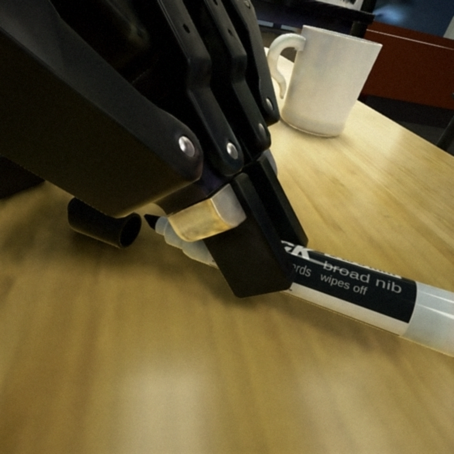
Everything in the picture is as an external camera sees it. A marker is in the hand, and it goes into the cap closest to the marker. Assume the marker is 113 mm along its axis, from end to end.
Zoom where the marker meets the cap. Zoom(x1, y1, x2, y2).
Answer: zoom(100, 170, 210, 280)
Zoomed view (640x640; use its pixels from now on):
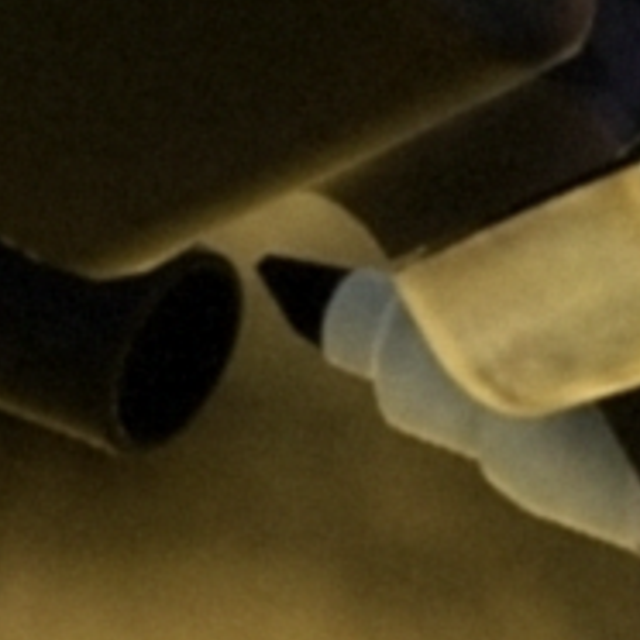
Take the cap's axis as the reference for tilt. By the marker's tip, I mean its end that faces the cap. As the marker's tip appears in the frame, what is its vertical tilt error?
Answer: Tip tilted down
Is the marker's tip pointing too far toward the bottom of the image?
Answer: Yes
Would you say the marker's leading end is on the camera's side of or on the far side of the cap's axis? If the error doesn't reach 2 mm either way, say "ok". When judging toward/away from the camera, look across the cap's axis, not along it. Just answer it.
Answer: camera's side
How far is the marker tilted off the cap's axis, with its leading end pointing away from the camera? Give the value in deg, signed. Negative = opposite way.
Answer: 4
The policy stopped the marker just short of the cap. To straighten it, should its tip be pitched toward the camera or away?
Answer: Its tip should be pitched toward the camera.
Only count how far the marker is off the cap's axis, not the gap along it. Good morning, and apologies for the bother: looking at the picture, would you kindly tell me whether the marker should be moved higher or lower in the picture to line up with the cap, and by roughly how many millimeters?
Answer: Lower, by 7.4 mm
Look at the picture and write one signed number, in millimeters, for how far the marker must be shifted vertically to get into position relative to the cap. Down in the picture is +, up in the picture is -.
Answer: +7.4 mm
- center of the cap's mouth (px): [178, 356]
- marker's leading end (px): [263, 277]
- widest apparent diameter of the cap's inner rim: 188 px
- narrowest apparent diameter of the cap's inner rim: 90 px
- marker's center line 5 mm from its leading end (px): [326, 298]
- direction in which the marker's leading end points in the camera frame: [-0.91, -0.29, 0.29]
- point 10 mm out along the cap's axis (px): [299, 413]
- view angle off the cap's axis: 62 degrees
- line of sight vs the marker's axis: 59 degrees
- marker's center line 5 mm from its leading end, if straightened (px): [325, 305]
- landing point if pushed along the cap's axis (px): [208, 251]
